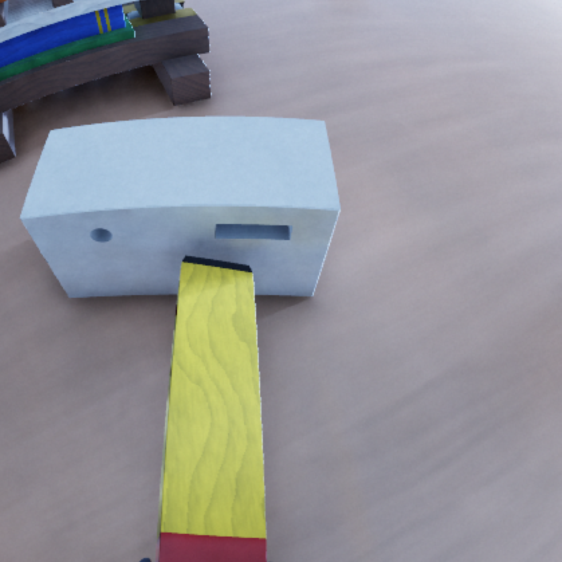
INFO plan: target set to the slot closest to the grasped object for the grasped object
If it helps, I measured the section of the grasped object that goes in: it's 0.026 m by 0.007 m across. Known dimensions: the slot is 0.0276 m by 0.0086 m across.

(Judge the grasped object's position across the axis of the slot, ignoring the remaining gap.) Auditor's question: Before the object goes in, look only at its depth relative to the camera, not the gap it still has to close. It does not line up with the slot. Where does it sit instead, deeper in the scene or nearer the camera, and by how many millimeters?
Deeper in the scene, 8 mm
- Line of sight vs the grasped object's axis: 43 degrees
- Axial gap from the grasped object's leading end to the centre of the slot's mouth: 8 mm
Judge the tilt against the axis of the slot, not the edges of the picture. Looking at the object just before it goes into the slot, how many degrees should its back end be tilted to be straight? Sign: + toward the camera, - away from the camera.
-13°
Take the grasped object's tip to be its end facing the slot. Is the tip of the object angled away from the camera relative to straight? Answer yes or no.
yes
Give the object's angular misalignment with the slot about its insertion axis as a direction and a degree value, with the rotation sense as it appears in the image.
clockwise 12 deg
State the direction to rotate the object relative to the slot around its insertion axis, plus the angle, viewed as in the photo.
counterclockwise, 12°
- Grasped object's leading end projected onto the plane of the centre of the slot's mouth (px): (217, 244)
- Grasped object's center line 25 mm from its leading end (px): (215, 311)
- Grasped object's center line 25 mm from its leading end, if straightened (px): (215, 320)
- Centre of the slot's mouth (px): (253, 231)
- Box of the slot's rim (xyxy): [214, 223, 293, 240]
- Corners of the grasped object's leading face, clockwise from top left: (184, 254), (250, 264), (249, 267), (184, 257)
